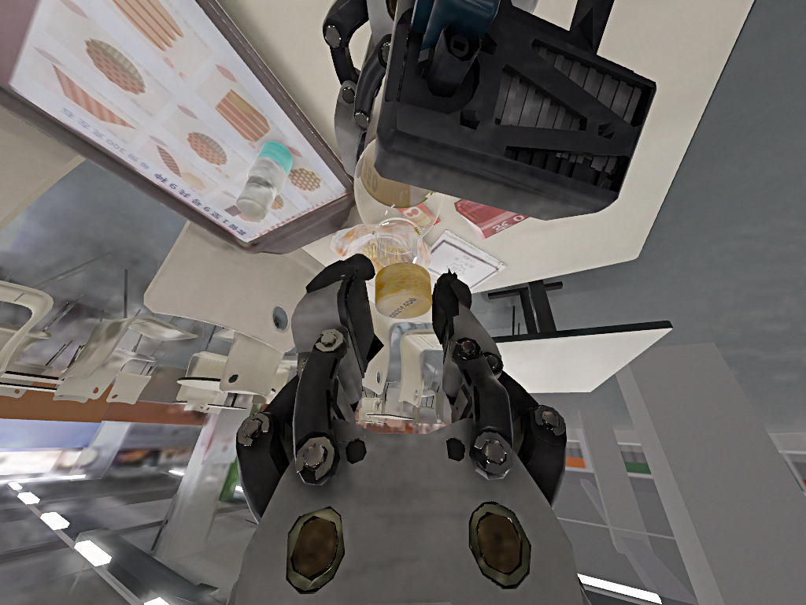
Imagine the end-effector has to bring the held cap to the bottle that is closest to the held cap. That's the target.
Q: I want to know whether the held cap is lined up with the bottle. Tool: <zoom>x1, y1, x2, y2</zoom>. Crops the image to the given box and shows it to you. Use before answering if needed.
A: <zoom>350, 220, 460, 330</zoom>
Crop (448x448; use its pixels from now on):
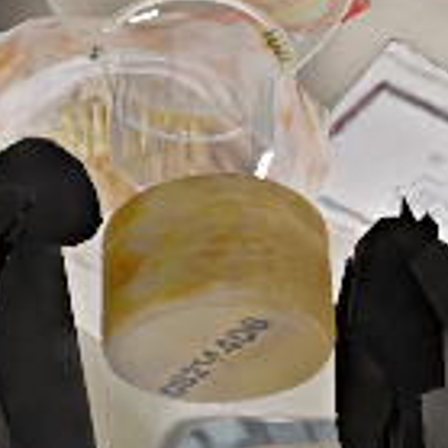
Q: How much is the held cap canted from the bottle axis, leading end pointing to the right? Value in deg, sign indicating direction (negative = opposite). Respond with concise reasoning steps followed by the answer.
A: Leading end at (215, 242)
10 mm back along its center line: (217, 307)
If it were straight, that would be at (212, 308)
The difference has a component of 4.8 px to the right
At about 8.04 px/mm, that's 4.8 / 8.04 = 0.6 mm
Its tail end leans asin(0.6 / 10) = 3° that way, so its leading end points to the left
Answer: -3
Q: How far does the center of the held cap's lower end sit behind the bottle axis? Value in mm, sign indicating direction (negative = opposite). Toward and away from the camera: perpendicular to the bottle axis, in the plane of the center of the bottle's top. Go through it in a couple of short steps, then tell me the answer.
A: Leading end at (215, 242), bottle at (190, 157)
Gap along the axis ≈ 16.0 mm
Pushed straight on, it lands at (218, 146)
Its miss has a component of 12.8 px toward the viewer
Scale that way ≈ 4.65 px/mm
Offset = 12.8 / 4.65 = 2.8 mm
Answer: -2.8
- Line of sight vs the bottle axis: 51°
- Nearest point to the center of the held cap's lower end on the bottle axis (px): (185, 252)
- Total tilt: 4°
